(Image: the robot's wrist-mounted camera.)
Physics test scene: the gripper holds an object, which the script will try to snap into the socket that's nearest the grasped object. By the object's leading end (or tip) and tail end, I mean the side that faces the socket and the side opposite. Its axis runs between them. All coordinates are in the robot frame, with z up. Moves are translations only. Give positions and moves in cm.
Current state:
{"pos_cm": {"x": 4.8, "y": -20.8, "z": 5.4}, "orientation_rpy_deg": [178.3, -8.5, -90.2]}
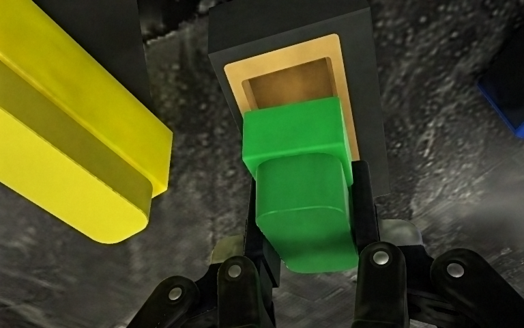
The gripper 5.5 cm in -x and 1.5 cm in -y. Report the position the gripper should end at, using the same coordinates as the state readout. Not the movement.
{"x": -0.7, "y": -22.3, "z": 5.4}
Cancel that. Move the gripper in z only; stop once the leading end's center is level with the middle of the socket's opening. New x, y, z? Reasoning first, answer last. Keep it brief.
Now at {"x": 4.8, "y": -20.8, "z": 5.4}
Move by {"x": 0.0, "y": 0.0, "z": -1.1}
x: 4.8 + 0.0 = 4.8
y: -20.8 + 0.0 = -20.8
z: 5.4 - 1.1 = 4.3
Answer: {"x": 4.8, "y": -20.8, "z": 4.3}
